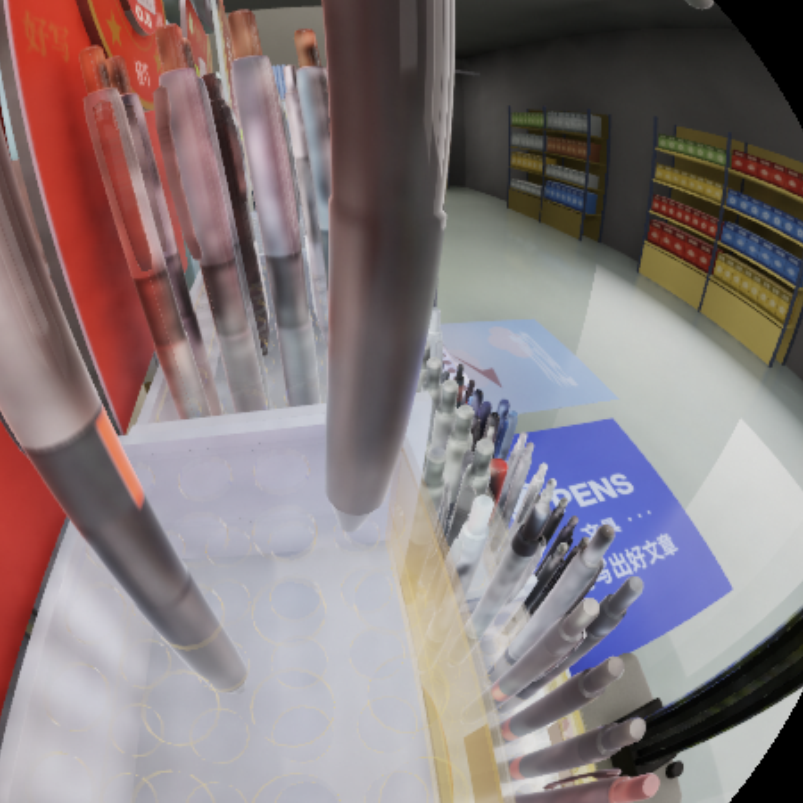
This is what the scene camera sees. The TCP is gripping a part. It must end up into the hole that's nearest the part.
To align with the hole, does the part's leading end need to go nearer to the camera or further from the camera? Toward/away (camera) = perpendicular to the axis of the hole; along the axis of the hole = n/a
further
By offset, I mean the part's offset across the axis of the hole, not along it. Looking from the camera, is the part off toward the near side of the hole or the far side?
Near side
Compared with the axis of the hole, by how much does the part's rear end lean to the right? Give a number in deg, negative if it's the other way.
+4
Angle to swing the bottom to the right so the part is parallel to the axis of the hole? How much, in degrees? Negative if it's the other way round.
+4
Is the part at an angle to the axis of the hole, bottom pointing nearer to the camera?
no
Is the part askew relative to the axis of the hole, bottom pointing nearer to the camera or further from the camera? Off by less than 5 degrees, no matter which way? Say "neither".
further
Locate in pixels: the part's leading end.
(349, 525)
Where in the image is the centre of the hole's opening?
(373, 519)
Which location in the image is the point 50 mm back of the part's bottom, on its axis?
(383, 279)
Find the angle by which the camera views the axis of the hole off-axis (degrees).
38 degrees
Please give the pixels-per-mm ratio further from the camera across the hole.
4.0
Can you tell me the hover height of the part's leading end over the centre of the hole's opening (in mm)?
2.5 mm
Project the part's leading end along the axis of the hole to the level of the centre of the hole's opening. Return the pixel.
(349, 533)
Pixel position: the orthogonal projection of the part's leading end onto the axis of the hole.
(374, 511)
